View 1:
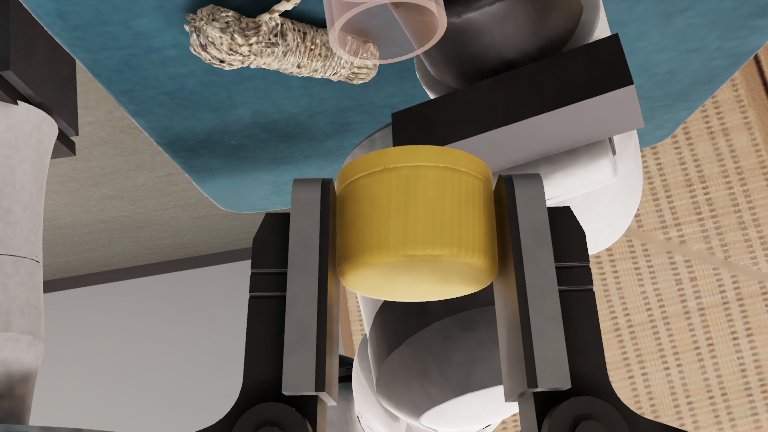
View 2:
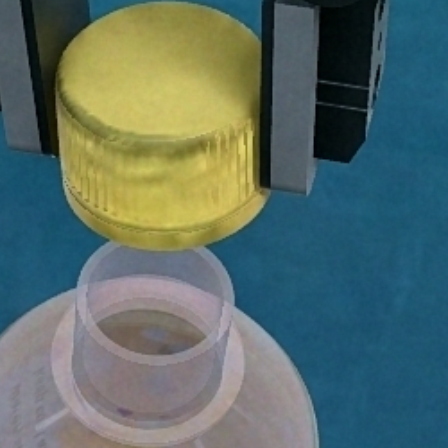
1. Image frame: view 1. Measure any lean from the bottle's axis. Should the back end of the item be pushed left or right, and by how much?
Right, 7.9°

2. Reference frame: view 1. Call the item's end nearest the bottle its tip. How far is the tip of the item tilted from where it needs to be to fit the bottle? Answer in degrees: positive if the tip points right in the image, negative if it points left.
+7.9°

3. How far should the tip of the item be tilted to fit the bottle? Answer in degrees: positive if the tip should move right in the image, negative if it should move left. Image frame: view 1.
-7.9°

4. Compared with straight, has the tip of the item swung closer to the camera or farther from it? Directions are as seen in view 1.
farther

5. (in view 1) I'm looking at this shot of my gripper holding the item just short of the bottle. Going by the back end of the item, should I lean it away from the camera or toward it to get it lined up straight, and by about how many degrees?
Away from the camera, 8.1°

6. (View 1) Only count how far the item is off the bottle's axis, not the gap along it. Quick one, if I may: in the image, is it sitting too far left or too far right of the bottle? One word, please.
left

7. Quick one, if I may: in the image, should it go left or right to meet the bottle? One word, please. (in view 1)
right
